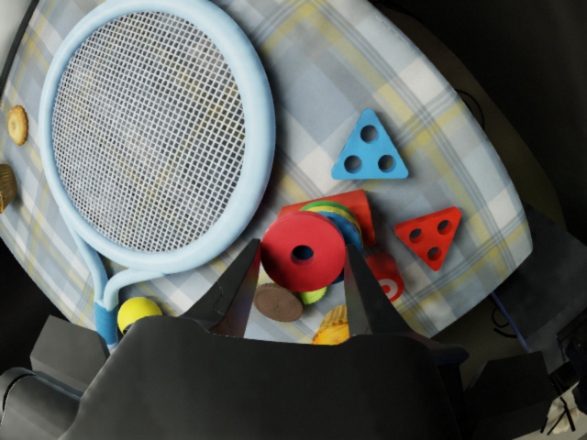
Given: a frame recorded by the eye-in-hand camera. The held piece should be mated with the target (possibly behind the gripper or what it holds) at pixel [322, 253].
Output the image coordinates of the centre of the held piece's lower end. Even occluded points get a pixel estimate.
(303, 249)
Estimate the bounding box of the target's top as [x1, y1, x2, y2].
[282, 215, 362, 286]
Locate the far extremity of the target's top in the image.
(317, 285)
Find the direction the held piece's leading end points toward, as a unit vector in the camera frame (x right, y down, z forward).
[0.07, -0.33, 0.94]
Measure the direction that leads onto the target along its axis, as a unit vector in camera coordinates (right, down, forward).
[0.12, -0.39, 0.91]
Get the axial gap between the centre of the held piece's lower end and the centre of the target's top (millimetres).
4 mm
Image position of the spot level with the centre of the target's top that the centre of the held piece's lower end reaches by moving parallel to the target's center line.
(304, 246)
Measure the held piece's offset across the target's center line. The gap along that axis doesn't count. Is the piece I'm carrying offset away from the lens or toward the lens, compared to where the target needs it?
It's offset toward the lens.
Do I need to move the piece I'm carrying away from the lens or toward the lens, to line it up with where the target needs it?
I need to move it away from the lens.
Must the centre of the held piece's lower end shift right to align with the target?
yes
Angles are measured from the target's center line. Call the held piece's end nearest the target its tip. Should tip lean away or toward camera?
toward
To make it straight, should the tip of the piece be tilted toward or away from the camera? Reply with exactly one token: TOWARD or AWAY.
TOWARD
